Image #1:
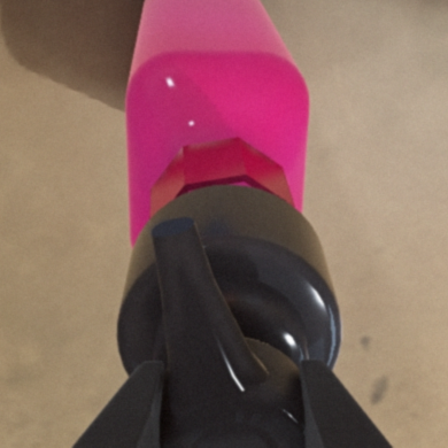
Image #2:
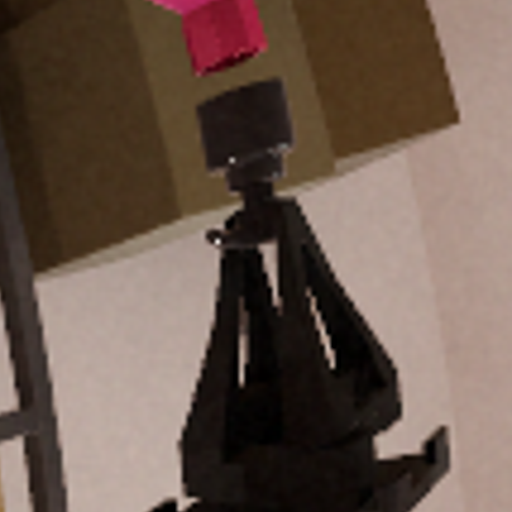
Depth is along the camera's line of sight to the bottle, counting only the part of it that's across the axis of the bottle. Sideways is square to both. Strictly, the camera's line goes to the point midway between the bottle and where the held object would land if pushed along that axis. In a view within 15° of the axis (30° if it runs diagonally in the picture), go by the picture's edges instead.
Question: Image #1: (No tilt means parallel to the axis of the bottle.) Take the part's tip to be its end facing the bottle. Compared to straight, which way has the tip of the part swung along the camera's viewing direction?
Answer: Away from the camera
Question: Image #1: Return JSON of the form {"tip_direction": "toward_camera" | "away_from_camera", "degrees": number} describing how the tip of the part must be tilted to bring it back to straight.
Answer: {"tip_direction": "toward_camera", "degrees": 3}
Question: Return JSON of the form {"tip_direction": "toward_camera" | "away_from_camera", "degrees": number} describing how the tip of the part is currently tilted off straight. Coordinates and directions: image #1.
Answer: {"tip_direction": "away_from_camera", "degrees": 3}
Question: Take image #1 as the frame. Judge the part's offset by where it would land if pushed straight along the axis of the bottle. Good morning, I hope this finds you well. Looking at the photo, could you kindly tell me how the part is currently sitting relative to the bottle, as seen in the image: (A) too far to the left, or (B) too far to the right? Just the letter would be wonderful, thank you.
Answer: A
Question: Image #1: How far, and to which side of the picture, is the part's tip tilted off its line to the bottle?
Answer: 2° to the right
